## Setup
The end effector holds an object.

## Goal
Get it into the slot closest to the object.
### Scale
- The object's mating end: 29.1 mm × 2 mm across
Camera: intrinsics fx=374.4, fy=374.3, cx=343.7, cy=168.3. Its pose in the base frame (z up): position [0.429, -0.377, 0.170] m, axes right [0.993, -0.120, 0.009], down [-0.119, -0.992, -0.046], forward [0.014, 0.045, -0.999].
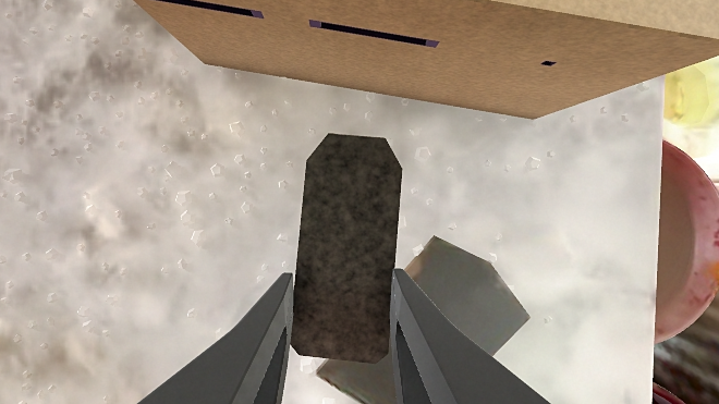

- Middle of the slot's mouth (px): (373, 33)
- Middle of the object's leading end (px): (356, 135)
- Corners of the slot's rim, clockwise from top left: (319, 21), (428, 40), (425, 45), (320, 27)
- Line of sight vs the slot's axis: 67.1 deg
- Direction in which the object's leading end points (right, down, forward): [0.08, -0.98, -0.19]
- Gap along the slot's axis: 29.9 mm
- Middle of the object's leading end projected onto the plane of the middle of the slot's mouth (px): (374, 31)
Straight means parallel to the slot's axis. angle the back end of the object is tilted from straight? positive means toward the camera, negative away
-13.8°
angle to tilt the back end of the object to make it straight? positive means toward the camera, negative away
+13.8°
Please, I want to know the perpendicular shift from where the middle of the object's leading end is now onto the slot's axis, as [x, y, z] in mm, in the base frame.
[0.0, 0.0, -1.6]
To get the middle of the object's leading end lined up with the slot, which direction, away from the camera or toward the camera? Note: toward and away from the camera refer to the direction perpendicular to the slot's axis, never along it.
Away
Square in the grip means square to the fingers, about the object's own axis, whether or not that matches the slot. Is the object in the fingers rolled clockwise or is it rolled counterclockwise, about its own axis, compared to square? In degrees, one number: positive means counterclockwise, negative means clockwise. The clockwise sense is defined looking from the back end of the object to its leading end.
3.2
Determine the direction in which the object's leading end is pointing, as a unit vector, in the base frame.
[0.19, 0.95, 0.24]
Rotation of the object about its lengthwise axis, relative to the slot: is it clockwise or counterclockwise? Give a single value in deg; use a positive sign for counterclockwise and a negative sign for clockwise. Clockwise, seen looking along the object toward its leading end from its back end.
2.1
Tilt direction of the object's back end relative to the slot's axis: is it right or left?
Right
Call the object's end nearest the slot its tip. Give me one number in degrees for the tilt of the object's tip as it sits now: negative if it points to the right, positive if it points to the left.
+4.5°
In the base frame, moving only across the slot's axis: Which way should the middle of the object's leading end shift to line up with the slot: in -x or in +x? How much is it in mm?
0.0 mm
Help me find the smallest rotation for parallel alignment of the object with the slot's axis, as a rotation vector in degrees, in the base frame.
[-13, 4, -5]
